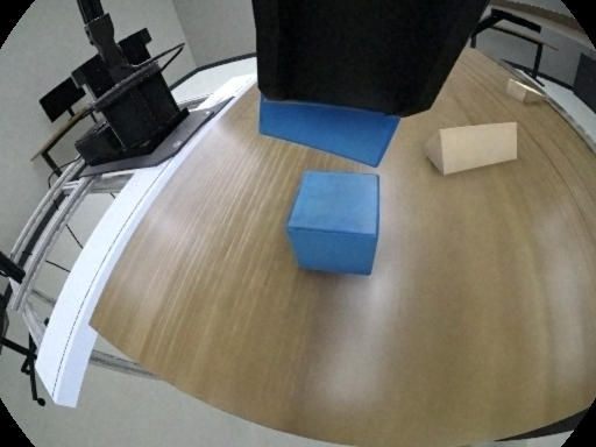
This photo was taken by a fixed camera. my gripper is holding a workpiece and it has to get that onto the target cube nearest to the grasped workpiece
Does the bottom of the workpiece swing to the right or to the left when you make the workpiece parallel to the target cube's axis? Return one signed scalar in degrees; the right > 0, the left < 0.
19
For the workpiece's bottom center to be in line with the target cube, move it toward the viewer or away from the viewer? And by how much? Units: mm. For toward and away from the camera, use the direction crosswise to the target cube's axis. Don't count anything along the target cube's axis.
2 mm away
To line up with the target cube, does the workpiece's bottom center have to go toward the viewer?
no
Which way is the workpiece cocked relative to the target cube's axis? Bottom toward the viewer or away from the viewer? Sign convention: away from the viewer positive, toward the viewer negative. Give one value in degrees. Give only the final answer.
1
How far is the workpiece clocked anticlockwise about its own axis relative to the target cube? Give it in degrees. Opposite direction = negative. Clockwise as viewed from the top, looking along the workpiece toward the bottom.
-1
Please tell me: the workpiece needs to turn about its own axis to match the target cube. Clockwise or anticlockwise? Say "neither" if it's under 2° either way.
neither
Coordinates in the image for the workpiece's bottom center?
(326, 121)
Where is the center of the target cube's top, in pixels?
(336, 197)
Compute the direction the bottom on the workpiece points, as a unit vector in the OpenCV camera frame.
[-0.15, 0.59, 0.79]
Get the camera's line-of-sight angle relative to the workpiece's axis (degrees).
63
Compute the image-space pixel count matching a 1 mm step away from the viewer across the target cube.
2.1
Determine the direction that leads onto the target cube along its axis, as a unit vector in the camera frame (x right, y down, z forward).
[0.18, 0.60, 0.78]
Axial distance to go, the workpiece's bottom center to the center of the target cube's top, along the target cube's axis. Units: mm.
31 mm
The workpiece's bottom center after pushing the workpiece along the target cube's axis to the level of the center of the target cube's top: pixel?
(335, 201)
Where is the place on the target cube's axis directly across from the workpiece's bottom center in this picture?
(327, 119)
